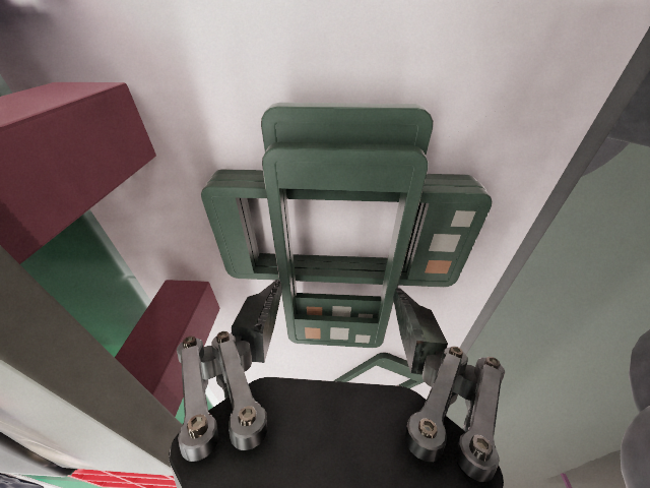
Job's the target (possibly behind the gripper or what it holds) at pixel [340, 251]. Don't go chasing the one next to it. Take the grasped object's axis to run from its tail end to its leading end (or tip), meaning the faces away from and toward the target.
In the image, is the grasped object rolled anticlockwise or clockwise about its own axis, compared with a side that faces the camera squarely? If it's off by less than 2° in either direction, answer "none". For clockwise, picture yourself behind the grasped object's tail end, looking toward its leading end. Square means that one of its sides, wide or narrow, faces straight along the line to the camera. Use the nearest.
none
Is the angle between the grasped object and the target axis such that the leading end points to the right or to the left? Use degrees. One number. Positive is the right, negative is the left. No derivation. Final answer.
0
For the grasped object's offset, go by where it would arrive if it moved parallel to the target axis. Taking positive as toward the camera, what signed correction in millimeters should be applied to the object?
+15.3 mm
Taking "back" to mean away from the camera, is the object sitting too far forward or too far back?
too far back
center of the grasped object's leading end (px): (338, 269)
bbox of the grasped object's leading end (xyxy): [262, 141, 429, 341]
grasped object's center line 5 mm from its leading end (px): (338, 275)
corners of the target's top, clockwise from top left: (256, 105), (439, 107), (385, 329), (289, 324)
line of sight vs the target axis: 42°
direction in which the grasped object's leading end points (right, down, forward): [0.06, -0.64, 0.76]
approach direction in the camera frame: [0.06, -0.65, 0.76]
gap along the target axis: 1.0 mm
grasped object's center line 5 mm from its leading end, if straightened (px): (338, 275)
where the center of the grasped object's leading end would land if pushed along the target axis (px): (338, 268)
